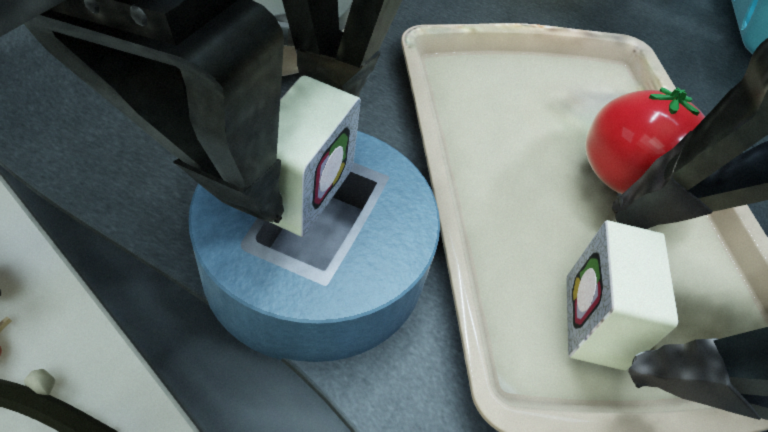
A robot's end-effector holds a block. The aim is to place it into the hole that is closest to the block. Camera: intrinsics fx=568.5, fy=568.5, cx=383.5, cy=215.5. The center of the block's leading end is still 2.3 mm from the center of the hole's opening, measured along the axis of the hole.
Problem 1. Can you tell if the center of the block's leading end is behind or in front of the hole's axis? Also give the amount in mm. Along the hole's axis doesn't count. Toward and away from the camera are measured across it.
6.2 mm behind
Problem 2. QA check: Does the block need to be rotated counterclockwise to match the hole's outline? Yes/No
Yes
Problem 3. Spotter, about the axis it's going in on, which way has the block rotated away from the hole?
Clockwise
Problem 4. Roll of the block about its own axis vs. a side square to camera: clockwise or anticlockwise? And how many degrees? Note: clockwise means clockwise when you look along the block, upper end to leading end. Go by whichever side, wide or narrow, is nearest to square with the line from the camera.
28° clockwise
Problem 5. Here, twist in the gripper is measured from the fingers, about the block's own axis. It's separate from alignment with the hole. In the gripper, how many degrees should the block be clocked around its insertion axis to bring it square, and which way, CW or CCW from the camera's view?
5° CW
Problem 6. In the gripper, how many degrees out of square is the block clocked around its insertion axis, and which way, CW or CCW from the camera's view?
5° CCW
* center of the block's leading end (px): [302, 191]
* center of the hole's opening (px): [318, 209]
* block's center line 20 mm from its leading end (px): [303, 151]
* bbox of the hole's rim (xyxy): [251, 155, 378, 272]
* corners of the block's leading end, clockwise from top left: [301, 147], [352, 169], [303, 240], [247, 214]
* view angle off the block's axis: 39°
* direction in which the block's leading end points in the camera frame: [-0.13, 0.60, 0.79]
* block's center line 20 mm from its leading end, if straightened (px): [303, 151]
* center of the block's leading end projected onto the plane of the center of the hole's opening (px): [302, 195]
